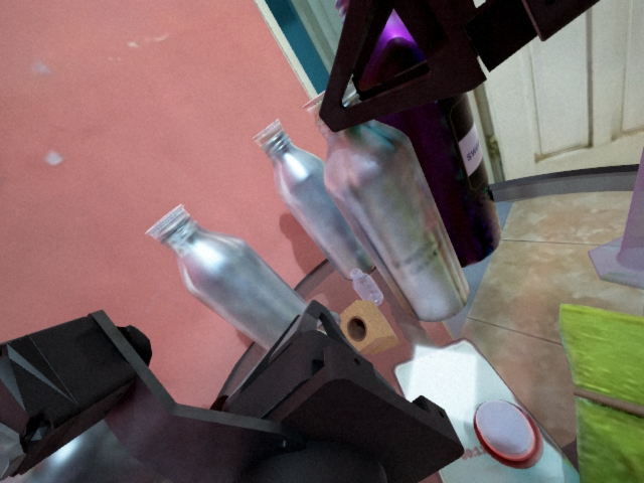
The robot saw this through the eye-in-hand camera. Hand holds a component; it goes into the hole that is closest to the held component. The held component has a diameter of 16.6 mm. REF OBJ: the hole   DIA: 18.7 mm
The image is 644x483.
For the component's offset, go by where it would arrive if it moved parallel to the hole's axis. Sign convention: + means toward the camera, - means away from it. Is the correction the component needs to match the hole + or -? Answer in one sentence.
The correction is -.

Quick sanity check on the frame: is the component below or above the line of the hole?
Above

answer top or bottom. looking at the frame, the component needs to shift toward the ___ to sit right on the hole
bottom

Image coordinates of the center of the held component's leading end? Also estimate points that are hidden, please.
[332, 322]

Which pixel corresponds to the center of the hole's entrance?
[356, 328]

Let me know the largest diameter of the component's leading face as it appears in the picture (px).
21

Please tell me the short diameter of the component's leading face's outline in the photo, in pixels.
16

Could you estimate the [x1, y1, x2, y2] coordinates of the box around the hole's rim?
[348, 318, 365, 339]

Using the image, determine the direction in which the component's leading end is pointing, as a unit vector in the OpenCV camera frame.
[0.62, 0.43, 0.65]

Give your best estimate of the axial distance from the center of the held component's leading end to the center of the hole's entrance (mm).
35.4

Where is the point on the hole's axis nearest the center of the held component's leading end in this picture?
[331, 331]

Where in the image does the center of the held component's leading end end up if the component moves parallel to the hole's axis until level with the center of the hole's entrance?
[358, 321]
